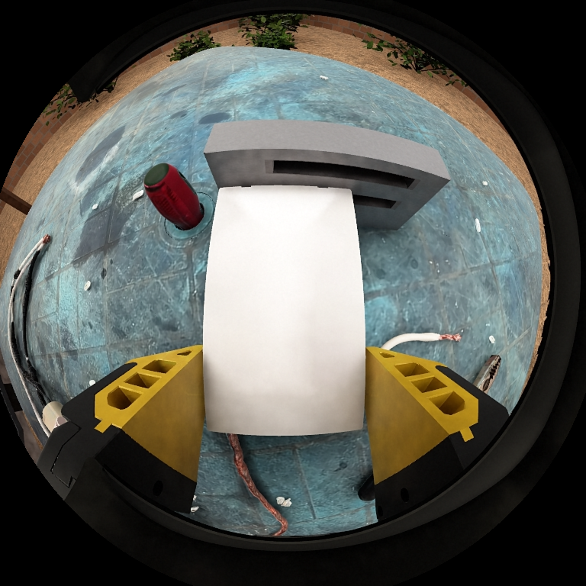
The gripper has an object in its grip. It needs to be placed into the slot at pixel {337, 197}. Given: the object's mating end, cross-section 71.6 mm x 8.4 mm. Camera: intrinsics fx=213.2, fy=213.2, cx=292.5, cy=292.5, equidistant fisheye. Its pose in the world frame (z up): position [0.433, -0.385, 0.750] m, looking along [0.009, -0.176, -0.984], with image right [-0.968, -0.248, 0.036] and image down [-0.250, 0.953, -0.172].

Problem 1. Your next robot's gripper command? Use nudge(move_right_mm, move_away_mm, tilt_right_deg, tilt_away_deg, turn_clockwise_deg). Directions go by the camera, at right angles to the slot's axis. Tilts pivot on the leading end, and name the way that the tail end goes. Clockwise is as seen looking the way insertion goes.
nudge(29.3, 10.2, -1, 1, 1)

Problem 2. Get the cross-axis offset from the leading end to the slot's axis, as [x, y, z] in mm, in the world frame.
[-29.5, -7.4, -6.0]

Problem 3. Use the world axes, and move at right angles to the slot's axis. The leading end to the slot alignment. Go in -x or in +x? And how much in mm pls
-x, 30 mm

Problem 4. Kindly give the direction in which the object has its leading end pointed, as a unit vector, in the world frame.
[0.26, -0.97, -0.03]
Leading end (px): [284, 188]
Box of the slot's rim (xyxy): [273, 189, 396, 207]
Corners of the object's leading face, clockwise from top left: [219, 187], [350, 187], [347, 195], [222, 195]
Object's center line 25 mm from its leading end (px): [284, 227]
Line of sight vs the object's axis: 51 degrees
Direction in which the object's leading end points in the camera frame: [-0.01, -0.98, 0.20]
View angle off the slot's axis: 55 degrees
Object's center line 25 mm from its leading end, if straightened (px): [283, 228]
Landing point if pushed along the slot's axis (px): [284, 188]
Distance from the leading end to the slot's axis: 31 mm
